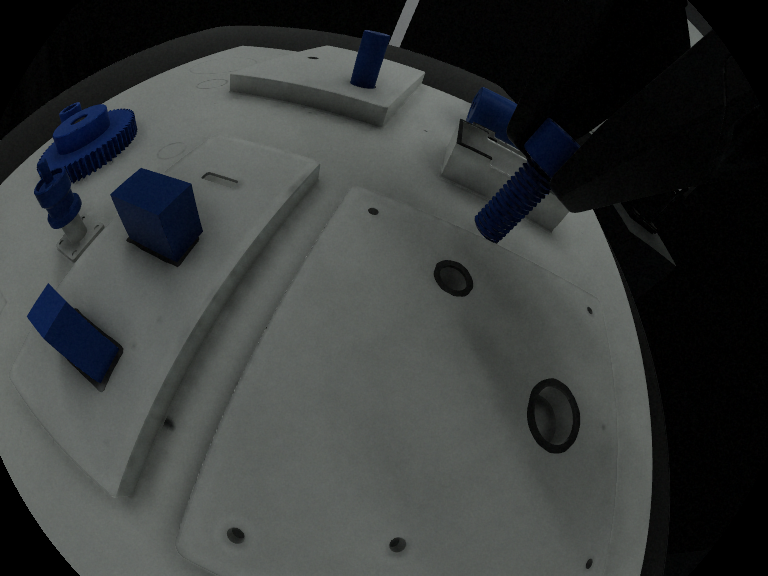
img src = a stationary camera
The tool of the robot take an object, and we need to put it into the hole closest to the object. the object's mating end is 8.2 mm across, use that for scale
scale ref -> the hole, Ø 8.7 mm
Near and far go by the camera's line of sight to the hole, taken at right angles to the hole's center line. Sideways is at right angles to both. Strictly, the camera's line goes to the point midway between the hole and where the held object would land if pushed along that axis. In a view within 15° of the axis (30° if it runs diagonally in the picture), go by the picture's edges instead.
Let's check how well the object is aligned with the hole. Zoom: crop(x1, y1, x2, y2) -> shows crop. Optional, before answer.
crop(400, 120, 660, 380)
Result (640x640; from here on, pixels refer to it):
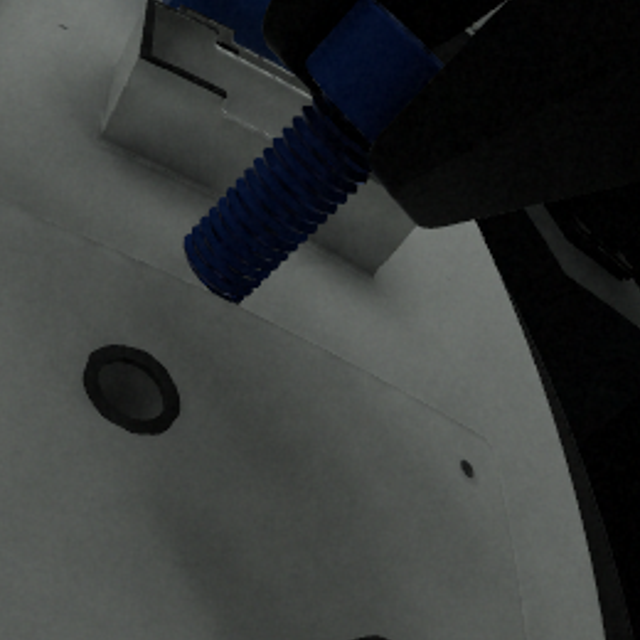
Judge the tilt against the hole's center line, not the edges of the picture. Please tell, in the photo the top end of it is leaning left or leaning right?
right
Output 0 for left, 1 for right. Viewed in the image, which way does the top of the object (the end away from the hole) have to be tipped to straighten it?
0
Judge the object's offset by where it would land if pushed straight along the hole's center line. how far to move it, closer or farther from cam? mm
farther, 2.5 mm
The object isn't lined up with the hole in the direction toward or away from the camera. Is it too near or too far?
Too near
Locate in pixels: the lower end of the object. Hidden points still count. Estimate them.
x=213, y=269
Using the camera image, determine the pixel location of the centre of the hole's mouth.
x=133, y=388
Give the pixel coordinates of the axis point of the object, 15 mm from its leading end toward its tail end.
x=320, y=160
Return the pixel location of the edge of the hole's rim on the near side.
x=116, y=409
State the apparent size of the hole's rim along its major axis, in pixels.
75 px
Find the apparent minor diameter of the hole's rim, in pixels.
52 px
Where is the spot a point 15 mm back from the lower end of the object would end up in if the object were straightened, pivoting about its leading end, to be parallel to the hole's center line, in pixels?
x=298, y=148
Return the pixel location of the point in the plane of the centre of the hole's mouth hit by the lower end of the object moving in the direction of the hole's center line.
x=119, y=396
